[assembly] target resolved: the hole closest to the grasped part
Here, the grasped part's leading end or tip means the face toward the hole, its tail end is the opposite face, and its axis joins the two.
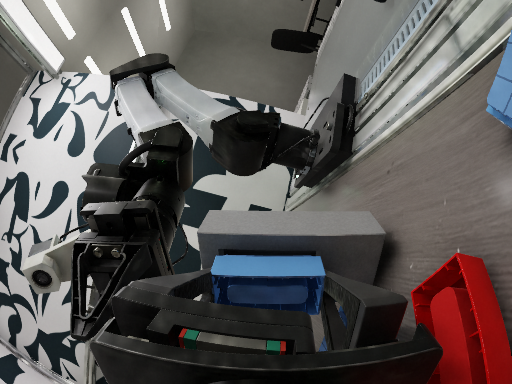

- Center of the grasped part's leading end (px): (268, 271)
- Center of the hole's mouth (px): (268, 271)
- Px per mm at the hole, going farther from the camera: 1.2
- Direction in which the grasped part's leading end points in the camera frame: [0.06, -0.33, 0.94]
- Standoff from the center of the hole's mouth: 3.6 mm
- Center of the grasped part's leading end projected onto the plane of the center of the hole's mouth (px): (268, 268)

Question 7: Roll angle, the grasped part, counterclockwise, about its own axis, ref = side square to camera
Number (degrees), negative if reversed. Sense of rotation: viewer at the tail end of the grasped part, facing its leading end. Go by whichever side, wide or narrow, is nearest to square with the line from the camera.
1.0

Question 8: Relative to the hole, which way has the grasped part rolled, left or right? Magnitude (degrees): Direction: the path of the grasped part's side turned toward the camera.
Left, 0.2°
